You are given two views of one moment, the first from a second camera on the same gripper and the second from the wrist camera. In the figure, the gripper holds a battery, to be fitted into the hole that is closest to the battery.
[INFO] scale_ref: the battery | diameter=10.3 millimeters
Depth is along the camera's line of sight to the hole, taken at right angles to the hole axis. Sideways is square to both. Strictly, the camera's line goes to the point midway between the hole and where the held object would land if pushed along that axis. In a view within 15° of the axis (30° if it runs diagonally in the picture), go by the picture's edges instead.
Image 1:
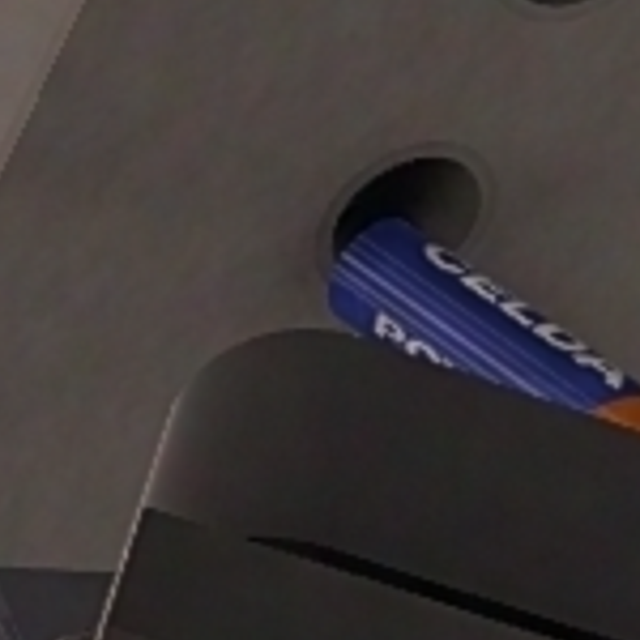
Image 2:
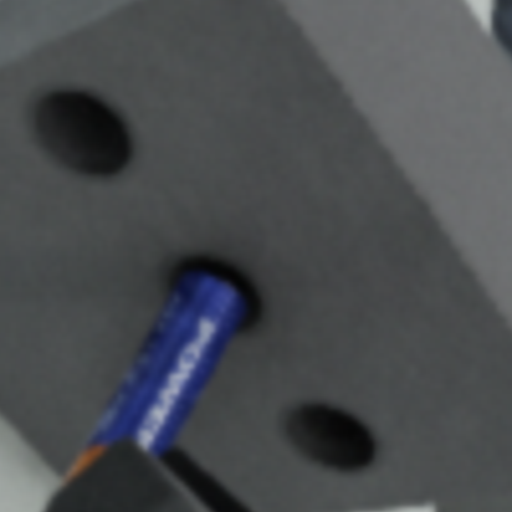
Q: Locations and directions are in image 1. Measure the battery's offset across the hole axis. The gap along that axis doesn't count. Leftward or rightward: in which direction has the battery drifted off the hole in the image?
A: Leftward
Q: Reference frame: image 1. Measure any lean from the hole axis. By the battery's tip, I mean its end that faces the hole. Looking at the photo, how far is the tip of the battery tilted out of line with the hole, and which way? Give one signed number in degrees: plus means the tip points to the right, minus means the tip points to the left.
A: -18°
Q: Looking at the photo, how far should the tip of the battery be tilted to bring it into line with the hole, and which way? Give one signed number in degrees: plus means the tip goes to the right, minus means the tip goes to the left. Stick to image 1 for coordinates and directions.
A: 18°
